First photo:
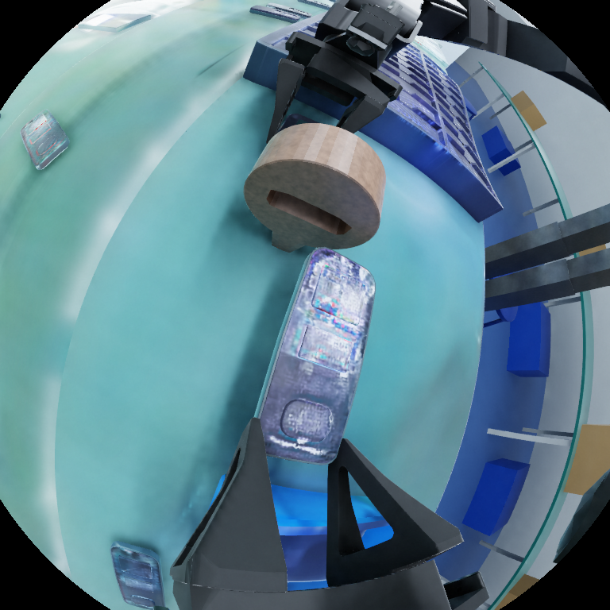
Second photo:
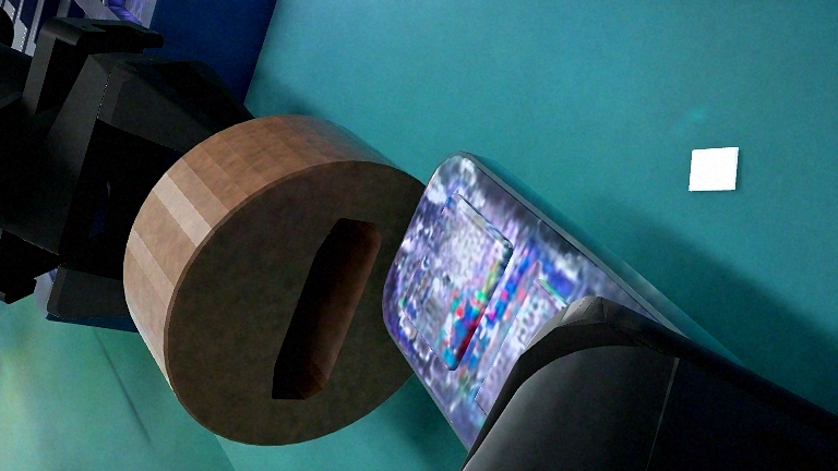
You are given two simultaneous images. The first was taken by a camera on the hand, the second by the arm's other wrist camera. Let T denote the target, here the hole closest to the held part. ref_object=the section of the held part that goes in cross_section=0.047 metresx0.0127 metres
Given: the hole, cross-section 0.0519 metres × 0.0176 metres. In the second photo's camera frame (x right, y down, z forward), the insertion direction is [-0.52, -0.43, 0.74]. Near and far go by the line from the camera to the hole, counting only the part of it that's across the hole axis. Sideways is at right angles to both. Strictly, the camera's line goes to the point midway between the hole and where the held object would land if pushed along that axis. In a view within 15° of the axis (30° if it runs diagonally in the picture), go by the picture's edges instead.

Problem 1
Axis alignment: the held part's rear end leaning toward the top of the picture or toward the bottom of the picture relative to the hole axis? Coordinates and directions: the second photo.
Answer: down

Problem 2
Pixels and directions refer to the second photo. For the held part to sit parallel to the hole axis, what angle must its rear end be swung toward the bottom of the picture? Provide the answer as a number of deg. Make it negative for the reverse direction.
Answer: -6

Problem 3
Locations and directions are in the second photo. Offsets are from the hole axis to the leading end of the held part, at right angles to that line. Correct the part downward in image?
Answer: Yes

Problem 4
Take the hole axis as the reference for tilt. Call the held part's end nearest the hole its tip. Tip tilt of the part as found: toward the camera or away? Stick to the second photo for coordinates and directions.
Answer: As found, the tip is tilted 5° away from the camera.
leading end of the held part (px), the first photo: [345, 260]
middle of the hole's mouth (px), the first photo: [309, 213]
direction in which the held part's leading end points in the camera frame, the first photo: [0.27, -0.89, 0.38]
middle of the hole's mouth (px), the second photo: [324, 312]
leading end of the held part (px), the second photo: [423, 228]
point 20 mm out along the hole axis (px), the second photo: [362, 354]
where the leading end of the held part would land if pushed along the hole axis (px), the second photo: [390, 202]
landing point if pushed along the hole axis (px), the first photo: [350, 240]
